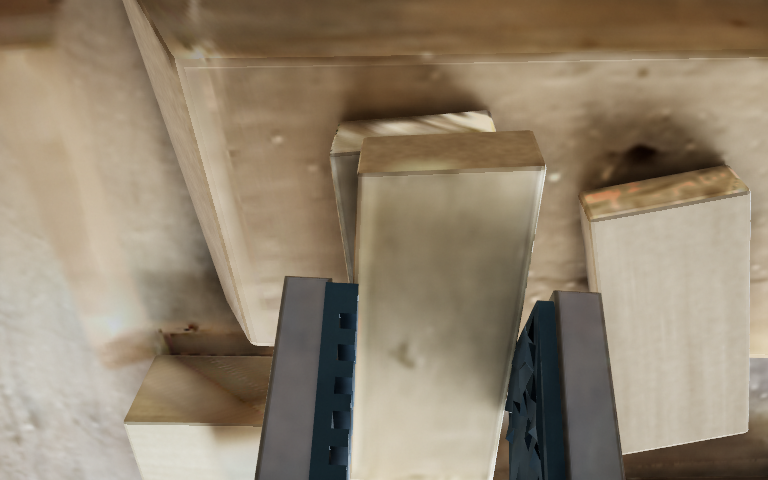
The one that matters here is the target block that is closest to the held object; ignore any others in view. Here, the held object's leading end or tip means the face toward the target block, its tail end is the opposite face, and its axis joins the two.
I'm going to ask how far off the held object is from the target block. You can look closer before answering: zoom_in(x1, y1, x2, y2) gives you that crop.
zoom_in(210, 50, 640, 480)
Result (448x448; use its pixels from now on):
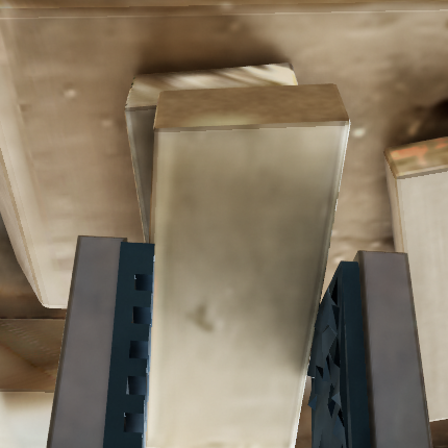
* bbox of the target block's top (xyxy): [121, 88, 317, 367]
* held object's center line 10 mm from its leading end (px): (232, 293)
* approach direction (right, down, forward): [0.03, -0.45, 0.89]
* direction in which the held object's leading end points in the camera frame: [0.03, -0.47, 0.88]
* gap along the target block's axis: 4 mm
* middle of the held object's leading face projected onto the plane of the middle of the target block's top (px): (229, 241)

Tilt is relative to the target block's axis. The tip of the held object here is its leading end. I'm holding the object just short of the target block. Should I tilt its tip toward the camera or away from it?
Away from the camera.

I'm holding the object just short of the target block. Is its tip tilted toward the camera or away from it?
Toward the camera.

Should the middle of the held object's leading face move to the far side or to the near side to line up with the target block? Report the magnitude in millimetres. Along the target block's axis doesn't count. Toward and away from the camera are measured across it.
0 mm

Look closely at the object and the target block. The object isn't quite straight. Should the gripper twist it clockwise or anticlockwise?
anticlockwise

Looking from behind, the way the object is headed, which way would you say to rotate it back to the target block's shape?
Counterclockwise.
